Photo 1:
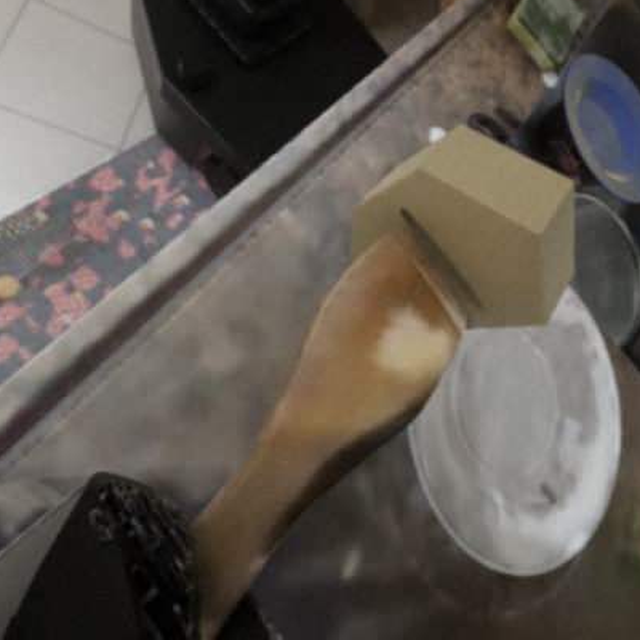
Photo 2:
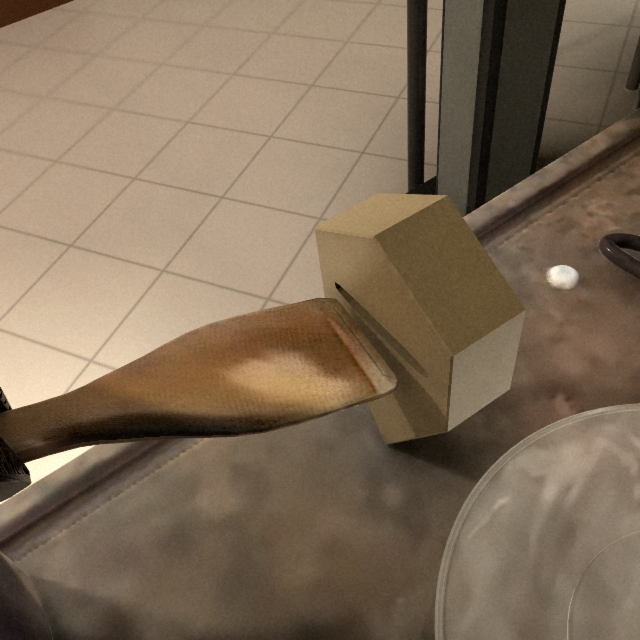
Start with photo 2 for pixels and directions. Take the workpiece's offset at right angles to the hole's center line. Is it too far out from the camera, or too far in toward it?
Too far out from the camera, 1 mm.
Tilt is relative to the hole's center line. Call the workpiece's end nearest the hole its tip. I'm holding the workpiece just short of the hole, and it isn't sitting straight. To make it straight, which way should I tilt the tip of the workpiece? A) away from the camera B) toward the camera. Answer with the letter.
B
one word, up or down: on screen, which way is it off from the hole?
down
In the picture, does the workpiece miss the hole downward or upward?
It misses downward in the picture.
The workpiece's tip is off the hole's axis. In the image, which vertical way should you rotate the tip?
Up
